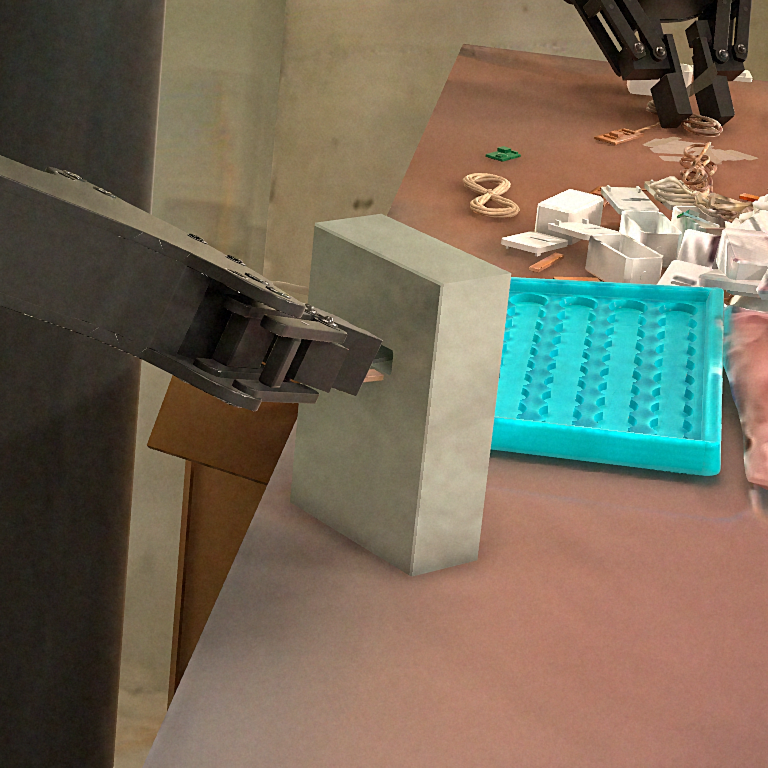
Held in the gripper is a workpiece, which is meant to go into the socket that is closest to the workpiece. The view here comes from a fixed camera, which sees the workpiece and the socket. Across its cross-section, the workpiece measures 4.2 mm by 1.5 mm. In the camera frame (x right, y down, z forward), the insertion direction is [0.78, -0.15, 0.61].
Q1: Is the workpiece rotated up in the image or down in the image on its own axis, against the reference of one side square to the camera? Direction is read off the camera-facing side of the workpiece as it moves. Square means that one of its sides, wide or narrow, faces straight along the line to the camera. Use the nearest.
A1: Down
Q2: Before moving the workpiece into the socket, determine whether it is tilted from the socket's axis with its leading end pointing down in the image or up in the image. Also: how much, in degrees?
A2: 3° down
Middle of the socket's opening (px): [380, 357]
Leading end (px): [378, 374]
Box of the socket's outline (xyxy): [367, 338, 393, 375]
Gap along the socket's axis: 1.4 mm
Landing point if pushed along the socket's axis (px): [383, 373]
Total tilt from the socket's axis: 4°
